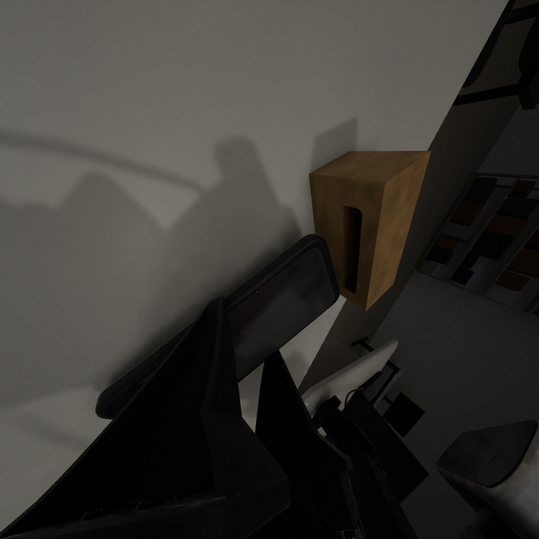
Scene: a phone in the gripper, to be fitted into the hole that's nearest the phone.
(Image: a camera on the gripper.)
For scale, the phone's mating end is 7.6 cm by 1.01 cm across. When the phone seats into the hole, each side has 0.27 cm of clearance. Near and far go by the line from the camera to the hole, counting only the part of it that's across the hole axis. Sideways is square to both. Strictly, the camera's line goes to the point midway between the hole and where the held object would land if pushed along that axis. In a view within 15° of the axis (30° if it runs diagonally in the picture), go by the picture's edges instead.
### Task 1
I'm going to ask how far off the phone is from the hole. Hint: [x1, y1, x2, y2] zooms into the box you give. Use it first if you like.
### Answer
[200, 140, 410, 350]
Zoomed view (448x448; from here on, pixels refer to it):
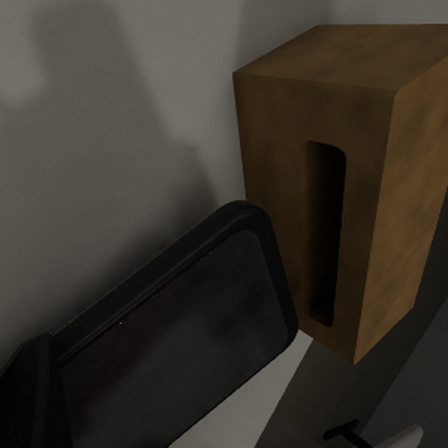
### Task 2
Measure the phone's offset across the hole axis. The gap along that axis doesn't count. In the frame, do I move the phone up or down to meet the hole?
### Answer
down
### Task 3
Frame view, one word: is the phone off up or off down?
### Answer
up
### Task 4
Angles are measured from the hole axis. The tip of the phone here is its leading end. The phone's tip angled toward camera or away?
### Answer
toward
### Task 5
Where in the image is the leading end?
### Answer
(280, 271)
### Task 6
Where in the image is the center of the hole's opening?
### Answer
(318, 248)
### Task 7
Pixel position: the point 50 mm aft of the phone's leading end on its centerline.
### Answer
(167, 362)
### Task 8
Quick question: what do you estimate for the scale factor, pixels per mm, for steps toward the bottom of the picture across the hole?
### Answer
2.9
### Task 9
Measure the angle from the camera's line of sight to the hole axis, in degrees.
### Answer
52°
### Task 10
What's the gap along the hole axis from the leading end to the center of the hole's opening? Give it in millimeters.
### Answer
17.7 mm
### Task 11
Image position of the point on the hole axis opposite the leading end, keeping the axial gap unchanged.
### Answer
(285, 276)
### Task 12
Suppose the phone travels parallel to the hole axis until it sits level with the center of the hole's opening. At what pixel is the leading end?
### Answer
(313, 244)
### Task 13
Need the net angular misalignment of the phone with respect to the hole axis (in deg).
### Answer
12°
